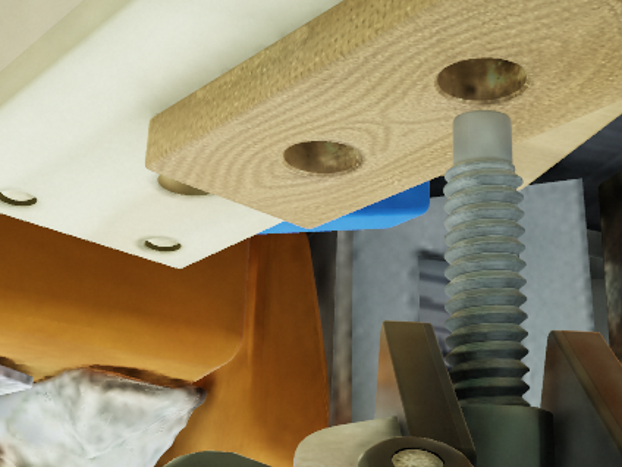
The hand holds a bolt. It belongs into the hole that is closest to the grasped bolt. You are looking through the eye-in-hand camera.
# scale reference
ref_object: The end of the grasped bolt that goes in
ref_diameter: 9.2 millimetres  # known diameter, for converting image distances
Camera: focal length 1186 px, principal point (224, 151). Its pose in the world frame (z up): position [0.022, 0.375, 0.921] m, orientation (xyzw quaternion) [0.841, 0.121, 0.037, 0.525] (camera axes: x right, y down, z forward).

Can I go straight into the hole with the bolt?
No. Swing the bolt's back end 8° nearer to the camera, pivoting on its leading end. Move the bolt 1.8 mm further from the camera. Then guide it straight in.
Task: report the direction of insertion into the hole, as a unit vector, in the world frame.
[0.00, 0.00, -1.00]
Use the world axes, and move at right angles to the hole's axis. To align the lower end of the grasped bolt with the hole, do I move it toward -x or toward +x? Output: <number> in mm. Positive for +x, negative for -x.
1.0
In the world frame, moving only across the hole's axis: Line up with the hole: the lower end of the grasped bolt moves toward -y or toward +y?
-y
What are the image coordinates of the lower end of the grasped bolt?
(481, 118)
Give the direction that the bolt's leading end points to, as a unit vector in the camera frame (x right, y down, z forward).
[0.05, -0.95, 0.31]
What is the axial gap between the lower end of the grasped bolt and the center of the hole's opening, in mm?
7.1
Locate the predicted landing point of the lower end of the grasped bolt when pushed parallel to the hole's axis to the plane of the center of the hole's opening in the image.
(480, 76)
